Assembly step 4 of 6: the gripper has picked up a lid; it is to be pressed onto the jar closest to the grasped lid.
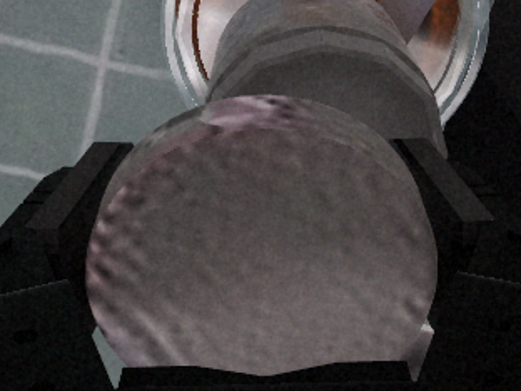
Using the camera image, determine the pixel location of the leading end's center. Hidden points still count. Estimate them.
(262, 241)

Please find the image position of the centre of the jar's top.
(323, 160)

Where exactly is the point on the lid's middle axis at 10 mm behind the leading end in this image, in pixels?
(263, 280)

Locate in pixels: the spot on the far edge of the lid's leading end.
(275, 367)

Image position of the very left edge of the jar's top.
(199, 170)

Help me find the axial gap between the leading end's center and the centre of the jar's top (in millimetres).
25.1 mm

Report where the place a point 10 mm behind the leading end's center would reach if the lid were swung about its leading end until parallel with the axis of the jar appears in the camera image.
(263, 280)

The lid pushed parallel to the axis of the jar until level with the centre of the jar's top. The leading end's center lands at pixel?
(261, 165)
